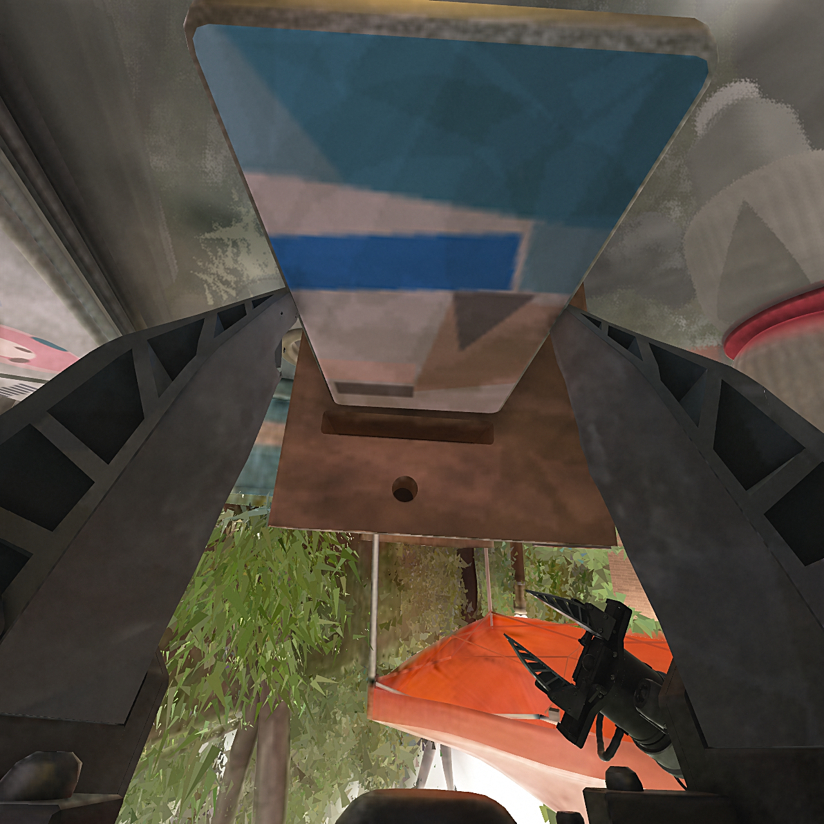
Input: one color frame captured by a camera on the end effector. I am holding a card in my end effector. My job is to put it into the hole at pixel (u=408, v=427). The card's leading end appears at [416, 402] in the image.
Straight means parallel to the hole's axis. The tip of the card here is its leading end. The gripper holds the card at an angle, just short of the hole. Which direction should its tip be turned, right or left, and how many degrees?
Left, 2 degrees
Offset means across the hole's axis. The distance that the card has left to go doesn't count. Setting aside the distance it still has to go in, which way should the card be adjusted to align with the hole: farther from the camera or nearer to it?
Nearer
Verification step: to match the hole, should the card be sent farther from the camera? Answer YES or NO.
NO
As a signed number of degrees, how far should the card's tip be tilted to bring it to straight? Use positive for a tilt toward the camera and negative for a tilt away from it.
-3°
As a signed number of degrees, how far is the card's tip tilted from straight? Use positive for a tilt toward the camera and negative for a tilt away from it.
+3°
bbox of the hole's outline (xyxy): [320, 410, 494, 444]
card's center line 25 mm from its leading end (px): [419, 370]
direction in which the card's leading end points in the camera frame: [-0.03, 0.39, 0.92]
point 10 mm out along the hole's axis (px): [409, 419]
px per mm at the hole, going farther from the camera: 2.5
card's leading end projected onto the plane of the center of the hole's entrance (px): [415, 405]
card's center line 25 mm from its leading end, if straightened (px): [421, 374]
